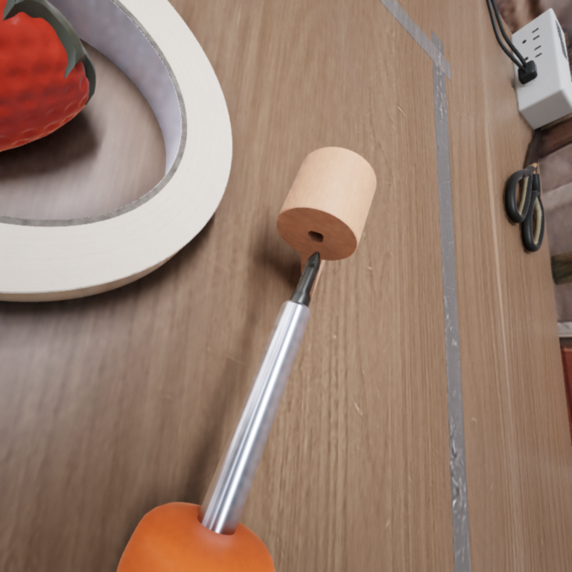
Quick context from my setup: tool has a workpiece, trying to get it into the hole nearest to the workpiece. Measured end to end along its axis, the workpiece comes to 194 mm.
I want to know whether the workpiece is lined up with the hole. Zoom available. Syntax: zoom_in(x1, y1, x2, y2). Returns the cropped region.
zoom_in(240, 200, 400, 360)
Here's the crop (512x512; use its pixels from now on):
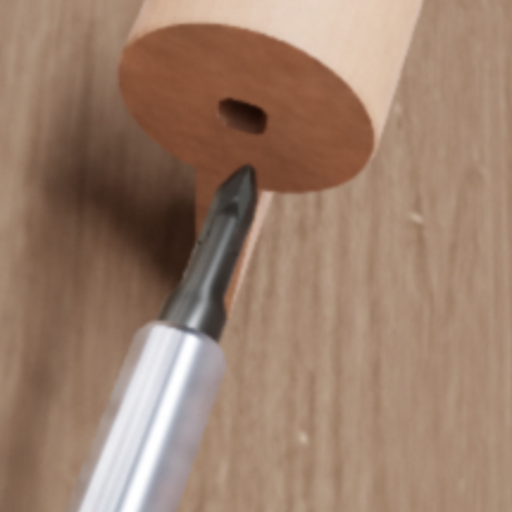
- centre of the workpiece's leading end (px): x=248, y=167
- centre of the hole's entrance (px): x=242, y=117
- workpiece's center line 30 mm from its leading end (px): x=138, y=458
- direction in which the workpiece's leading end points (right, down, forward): [0.35, -0.84, 0.41]
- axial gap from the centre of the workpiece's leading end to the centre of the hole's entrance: 0.71 cm
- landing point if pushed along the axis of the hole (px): x=270, y=108
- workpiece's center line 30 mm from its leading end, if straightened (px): x=139, y=462
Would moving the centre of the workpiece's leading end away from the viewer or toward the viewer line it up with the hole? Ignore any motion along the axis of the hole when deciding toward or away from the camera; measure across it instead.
away
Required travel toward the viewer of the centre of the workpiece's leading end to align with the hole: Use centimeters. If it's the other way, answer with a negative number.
-0.31
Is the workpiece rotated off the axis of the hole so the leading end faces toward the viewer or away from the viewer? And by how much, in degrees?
away, 2 degrees
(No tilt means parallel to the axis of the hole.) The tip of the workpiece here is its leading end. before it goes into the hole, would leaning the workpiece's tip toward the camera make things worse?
no
